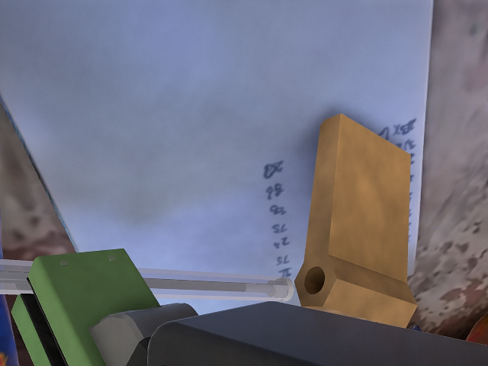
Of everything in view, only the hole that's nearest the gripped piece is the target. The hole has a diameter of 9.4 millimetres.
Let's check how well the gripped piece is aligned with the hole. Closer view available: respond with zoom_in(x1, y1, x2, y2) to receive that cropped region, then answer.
zoom_in(200, 220, 330, 350)
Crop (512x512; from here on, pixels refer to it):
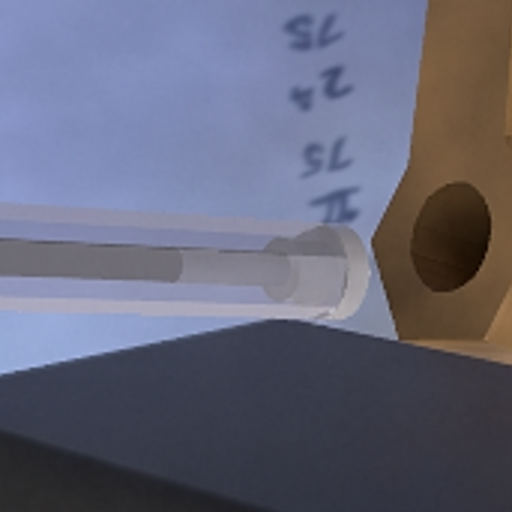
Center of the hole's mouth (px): (450, 236)
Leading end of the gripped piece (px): (343, 272)
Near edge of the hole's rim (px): (489, 247)
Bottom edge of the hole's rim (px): (435, 292)
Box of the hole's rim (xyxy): [410, 181, 492, 292]
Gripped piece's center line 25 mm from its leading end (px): (99, 261)
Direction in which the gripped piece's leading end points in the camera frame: [0.79, 0.16, 0.59]
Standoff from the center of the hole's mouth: 8.4 mm
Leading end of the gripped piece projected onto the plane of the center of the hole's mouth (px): (415, 293)
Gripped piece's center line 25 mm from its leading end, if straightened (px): (105, 202)
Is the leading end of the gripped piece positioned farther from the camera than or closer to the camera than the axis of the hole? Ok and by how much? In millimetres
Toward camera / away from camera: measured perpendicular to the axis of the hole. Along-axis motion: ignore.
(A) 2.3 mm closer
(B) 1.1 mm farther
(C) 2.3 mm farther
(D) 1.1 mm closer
C
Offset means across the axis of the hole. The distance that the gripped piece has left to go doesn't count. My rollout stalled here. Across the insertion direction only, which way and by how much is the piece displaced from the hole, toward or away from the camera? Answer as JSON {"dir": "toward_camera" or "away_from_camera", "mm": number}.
{"dir": "away_from_camera", "mm": 2.3}
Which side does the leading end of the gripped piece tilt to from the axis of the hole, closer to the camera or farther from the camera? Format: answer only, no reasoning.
Farther
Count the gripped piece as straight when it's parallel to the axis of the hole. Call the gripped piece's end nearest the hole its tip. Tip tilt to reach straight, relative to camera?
2.2° toward the camera.
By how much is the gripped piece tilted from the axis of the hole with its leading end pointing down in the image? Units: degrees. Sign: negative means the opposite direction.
-10.0
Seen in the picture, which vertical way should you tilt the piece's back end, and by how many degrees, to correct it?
Up, 10.0°
